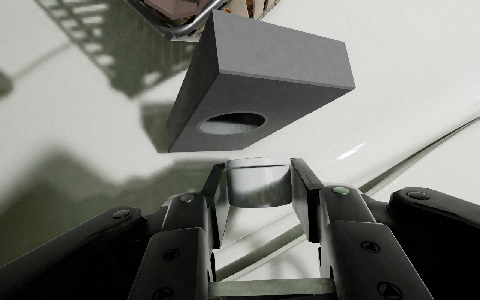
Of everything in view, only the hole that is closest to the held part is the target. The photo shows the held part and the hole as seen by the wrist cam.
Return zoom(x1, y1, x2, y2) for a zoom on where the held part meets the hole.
zoom(180, 70, 360, 250)
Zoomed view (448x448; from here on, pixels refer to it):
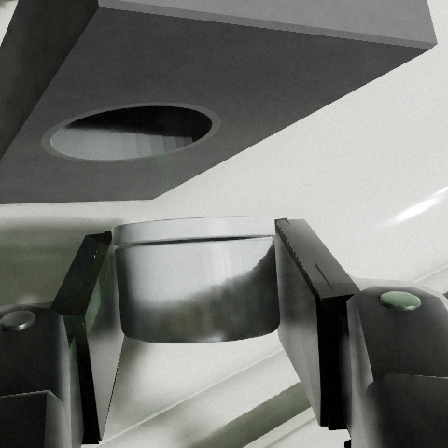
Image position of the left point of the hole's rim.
(51, 147)
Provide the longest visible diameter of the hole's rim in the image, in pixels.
162
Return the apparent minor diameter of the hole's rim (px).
51
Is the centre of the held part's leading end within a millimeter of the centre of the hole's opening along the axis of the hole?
No
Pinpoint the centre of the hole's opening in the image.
(131, 136)
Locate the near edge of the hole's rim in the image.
(124, 108)
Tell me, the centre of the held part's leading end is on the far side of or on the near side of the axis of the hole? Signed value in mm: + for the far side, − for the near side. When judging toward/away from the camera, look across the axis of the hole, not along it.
0
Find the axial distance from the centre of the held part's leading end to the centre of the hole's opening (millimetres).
19
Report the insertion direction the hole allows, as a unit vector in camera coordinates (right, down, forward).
[-0.12, -0.97, 0.20]
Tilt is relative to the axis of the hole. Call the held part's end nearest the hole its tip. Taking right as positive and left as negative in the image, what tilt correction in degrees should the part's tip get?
-4.1°
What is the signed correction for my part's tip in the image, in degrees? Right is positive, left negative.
-4.1°
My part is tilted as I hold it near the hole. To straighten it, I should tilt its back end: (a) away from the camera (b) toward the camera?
b
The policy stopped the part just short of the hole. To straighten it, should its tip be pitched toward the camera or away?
Its tip should be pitched away from the camera.
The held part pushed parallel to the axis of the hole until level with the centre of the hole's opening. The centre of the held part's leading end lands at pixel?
(178, 129)
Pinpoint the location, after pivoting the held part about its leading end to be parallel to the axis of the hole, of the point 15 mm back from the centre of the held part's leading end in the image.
(203, 302)
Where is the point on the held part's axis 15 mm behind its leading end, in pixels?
(197, 302)
